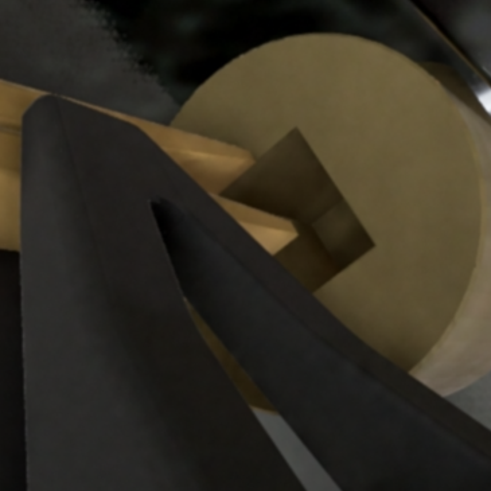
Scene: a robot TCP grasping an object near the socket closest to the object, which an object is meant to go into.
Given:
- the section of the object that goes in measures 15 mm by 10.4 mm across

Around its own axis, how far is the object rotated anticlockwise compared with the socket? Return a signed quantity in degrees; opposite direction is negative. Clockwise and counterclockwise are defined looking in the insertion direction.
-2

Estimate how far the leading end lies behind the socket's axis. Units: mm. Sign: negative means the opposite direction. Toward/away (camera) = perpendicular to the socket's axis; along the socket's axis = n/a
6.3

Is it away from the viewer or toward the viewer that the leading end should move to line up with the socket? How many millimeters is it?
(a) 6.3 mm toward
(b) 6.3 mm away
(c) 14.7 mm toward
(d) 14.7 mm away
a

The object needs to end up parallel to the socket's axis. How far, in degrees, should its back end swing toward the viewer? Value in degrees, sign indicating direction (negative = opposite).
2

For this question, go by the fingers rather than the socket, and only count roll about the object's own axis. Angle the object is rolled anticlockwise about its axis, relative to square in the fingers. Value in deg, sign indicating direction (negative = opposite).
-1

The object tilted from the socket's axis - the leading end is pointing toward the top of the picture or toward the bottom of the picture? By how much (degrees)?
up, 2°

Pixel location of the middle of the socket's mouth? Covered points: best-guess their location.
(289, 219)

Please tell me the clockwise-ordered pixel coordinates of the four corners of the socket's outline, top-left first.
(213, 196), (296, 125), (376, 245), (282, 316)

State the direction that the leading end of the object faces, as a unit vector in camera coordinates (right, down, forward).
[0.57, 0.11, 0.81]

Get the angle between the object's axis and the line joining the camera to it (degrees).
33°

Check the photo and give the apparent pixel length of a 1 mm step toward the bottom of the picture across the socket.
7.2

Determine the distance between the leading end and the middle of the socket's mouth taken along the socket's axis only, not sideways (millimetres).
1.3 mm

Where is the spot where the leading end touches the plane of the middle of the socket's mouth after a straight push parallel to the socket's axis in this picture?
(250, 214)
